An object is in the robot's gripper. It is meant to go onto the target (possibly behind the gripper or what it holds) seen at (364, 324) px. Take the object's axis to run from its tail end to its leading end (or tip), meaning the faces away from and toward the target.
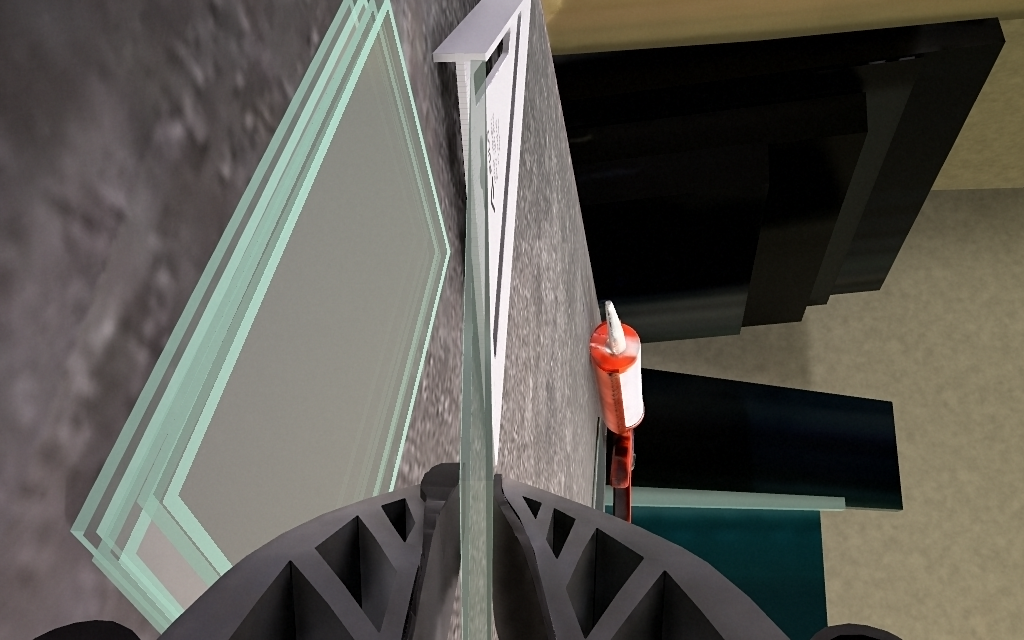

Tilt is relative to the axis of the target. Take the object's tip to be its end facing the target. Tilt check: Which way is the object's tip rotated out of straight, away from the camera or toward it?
The tip is rotated 12.3° toward the camera.
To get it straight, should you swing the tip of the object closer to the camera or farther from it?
farther
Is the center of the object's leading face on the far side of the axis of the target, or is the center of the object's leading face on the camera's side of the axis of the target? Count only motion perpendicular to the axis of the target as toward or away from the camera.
Camera's side
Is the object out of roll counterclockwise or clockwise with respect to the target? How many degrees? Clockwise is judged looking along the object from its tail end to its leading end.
12.5° clockwise
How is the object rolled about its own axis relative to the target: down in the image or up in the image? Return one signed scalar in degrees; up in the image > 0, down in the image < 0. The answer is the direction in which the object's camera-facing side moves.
12.5
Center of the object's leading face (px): (468, 372)
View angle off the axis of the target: 70.1°
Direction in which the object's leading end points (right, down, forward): [-1.00, 0.00, -0.04]
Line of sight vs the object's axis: 89.3°
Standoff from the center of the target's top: 26 mm
